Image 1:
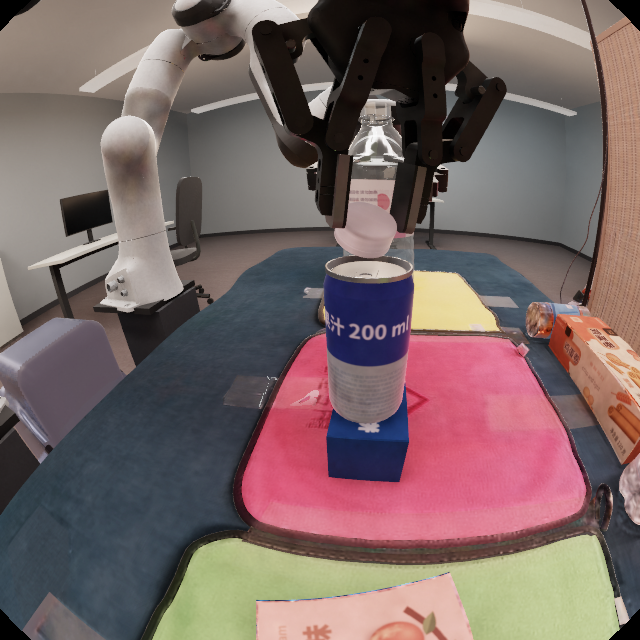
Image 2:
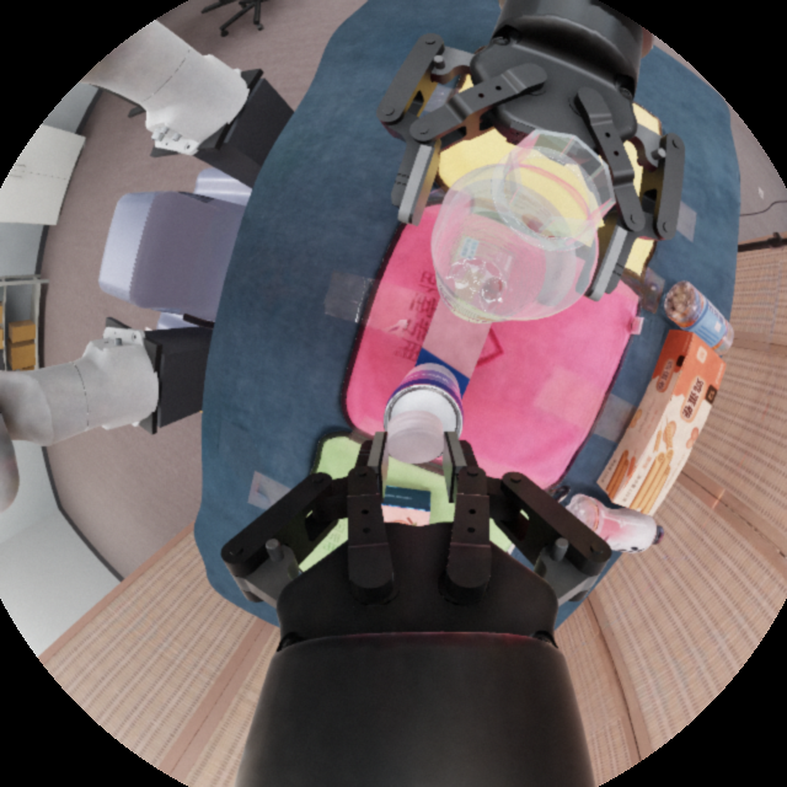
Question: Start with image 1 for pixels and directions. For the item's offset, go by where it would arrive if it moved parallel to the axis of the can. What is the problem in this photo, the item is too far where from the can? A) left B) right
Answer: A
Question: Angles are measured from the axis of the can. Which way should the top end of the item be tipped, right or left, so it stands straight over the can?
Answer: It should be tipped left.
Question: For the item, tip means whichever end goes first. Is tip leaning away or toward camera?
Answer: away
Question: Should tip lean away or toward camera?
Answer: toward
